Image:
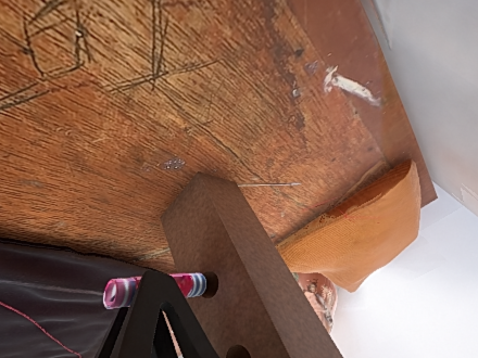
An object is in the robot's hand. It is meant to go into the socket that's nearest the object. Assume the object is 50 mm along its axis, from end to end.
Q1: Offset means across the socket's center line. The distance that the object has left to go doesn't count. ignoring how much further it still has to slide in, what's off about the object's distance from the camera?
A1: it's too far

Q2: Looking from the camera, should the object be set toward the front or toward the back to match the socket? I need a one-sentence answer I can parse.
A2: It should be set toward the front.

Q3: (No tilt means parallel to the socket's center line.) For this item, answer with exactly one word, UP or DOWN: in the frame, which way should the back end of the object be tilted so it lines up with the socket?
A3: UP

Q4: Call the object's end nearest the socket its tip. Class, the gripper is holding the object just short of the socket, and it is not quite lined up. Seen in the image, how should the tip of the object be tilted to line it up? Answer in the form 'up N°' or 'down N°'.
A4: down 3.6°

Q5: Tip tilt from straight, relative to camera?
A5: 1.6° away from the camera.
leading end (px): (198, 283)
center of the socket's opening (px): (208, 284)
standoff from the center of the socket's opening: 3.3 mm
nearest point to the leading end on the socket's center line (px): (203, 284)
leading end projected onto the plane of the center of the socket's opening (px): (203, 283)
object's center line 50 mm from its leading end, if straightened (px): (108, 285)
